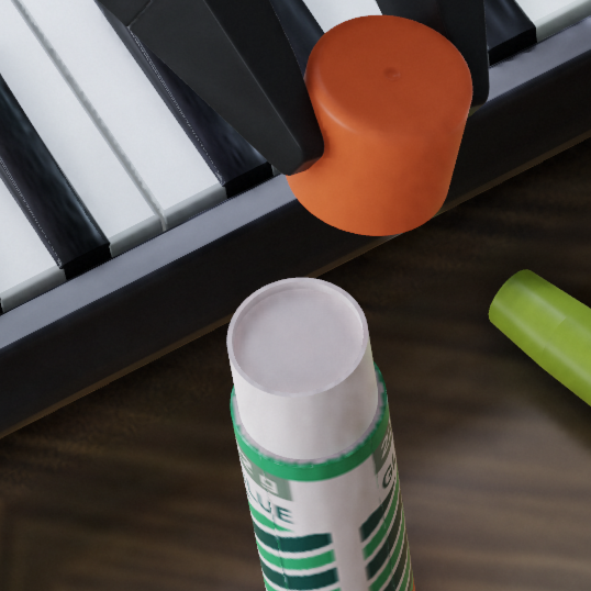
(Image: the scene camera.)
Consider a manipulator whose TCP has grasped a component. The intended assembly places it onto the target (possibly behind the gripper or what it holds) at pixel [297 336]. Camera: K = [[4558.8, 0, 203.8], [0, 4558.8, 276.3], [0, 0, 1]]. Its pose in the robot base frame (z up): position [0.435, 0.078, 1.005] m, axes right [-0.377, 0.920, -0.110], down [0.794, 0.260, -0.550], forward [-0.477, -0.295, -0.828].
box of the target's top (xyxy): [226, 277, 368, 397]
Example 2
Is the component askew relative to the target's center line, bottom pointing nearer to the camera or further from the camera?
nearer
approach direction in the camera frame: [0.11, 0.55, 0.83]
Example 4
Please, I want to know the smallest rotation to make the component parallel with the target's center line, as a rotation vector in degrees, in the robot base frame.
[11, 10, 0]
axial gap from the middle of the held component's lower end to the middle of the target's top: 37.1 mm
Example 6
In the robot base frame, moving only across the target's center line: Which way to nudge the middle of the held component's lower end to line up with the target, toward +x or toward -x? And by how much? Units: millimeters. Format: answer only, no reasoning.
10.4 mm +x
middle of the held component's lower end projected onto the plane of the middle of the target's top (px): (384, 303)
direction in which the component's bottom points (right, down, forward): [-0.14, 0.62, 0.77]
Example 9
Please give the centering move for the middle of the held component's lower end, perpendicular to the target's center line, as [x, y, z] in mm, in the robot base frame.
[10.4, -11.1, 0.0]
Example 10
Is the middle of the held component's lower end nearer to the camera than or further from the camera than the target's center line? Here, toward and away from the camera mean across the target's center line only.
further
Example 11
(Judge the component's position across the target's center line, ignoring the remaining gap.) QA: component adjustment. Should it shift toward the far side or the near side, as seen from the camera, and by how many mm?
Near side, 3.8 mm
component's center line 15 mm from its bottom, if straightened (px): (358, 116)
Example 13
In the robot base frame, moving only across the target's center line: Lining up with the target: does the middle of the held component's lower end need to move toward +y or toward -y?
-y
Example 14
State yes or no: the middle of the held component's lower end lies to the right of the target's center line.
yes
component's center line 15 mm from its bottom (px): (382, 108)
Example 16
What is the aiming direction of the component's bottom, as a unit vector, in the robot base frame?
[0.18, -0.19, -0.97]
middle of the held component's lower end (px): (366, 172)
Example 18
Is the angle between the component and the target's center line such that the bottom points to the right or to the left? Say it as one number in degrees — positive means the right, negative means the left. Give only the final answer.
-15
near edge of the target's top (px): (306, 396)
